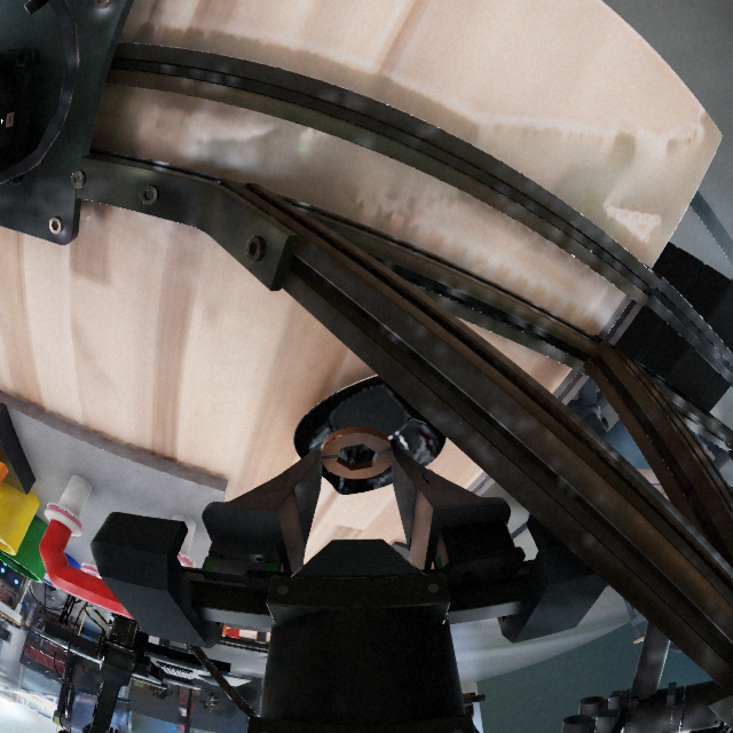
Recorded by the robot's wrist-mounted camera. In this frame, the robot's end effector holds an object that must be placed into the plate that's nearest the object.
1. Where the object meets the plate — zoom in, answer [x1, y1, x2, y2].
[110, 220, 490, 600]
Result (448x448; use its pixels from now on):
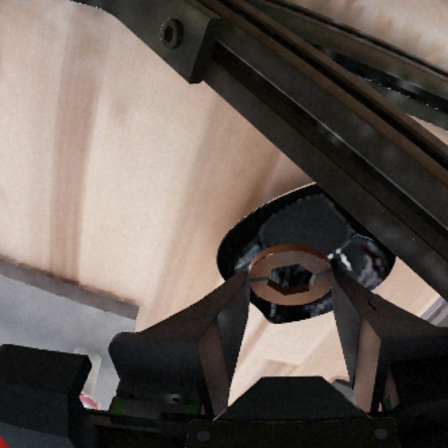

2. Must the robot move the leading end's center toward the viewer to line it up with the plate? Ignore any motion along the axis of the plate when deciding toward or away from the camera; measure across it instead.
No

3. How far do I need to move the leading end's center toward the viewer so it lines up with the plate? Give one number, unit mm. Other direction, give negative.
-19

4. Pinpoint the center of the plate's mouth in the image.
(306, 263)

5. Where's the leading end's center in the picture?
(291, 272)

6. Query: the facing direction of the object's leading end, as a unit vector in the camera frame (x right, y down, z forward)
[-0.03, -0.59, 0.81]

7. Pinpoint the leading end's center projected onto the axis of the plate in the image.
(308, 298)
